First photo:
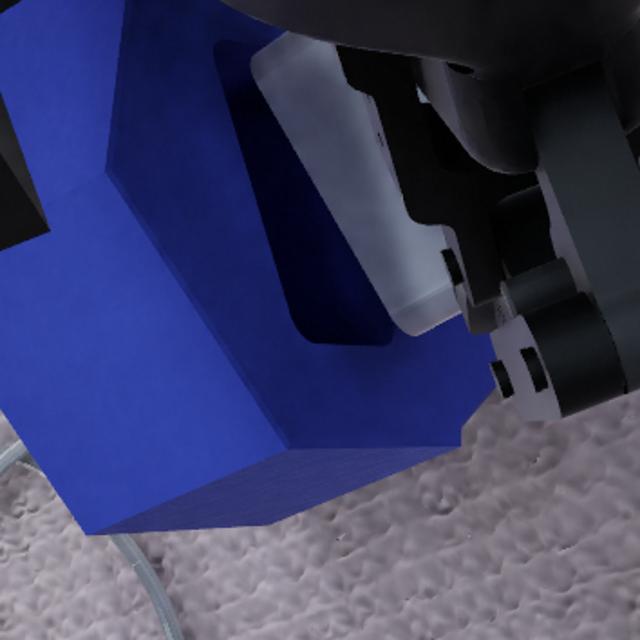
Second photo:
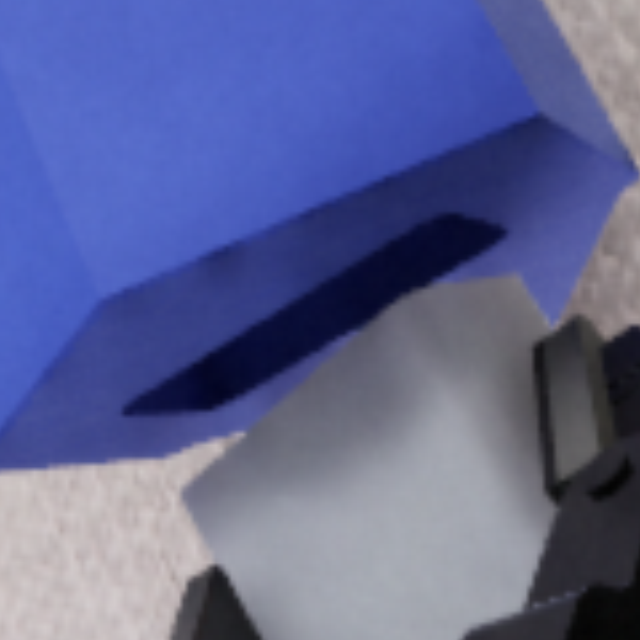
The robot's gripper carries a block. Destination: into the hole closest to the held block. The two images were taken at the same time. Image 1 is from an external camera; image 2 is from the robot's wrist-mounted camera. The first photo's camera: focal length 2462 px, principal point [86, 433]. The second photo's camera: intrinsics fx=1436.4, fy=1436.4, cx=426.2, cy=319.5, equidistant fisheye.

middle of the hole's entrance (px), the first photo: [304, 193]
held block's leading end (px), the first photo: [363, 183]
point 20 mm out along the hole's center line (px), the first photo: [407, 140]
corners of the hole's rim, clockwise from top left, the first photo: [206, 35], [310, 55], [399, 347], [298, 343]
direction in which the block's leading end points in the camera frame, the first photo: [-0.68, 0.42, 0.60]
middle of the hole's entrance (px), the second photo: [316, 322]
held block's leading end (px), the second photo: [344, 389]
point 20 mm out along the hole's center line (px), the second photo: [385, 464]
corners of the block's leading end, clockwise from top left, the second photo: [166, 502], [408, 288], [531, 271], [296, 466]
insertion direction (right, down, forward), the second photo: [-0.44, -0.87, 0.20]
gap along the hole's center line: 8.7 mm
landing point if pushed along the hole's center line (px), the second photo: [315, 329]
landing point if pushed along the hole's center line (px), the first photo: [319, 205]
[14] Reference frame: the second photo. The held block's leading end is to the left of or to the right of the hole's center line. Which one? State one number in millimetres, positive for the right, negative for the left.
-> -0.4
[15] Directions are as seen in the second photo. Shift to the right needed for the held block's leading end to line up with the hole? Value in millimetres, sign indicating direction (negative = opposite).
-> 0.4
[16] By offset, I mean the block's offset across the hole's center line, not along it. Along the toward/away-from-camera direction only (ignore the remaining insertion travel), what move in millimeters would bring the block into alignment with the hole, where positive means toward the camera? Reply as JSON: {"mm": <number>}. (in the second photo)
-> {"mm": 3.7}
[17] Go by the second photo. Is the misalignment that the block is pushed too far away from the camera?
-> Yes
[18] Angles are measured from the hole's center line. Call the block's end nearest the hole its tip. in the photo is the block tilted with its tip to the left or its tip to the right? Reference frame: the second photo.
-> left
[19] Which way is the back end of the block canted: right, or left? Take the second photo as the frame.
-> It's canted right.
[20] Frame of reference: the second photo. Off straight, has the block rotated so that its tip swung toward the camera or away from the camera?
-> Away from the camera
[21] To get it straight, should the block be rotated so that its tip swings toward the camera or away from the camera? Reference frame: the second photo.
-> Toward the camera
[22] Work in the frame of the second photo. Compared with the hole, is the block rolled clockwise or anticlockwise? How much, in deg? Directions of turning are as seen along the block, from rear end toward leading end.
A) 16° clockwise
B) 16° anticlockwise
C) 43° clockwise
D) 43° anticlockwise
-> B
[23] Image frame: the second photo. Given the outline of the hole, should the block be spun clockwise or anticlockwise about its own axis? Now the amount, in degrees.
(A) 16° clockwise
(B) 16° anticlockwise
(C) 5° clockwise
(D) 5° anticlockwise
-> A
